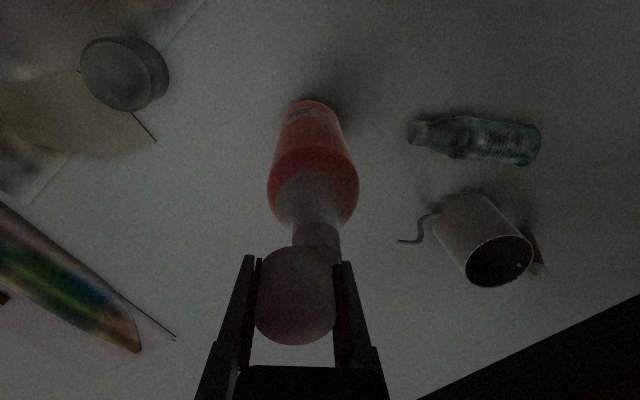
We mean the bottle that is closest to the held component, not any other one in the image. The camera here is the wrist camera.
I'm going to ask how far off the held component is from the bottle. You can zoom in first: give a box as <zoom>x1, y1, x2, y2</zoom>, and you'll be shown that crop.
<zoom>230, 180, 410, 360</zoom>
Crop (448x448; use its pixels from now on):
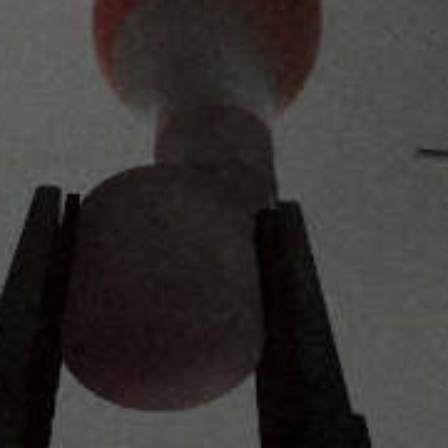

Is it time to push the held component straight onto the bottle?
No. Move the held component 9.6 mm right and 6.0 mm to the far side. Then push it straight on.
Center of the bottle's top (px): (218, 209)
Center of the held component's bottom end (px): (165, 239)
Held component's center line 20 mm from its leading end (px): (163, 335)
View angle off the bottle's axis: 41°
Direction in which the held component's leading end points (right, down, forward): [-0.05, -0.48, 0.87]
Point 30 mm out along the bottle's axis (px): (228, 340)
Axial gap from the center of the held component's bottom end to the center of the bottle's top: 13.7 mm
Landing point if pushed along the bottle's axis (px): (166, 186)
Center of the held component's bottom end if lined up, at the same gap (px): (222, 263)
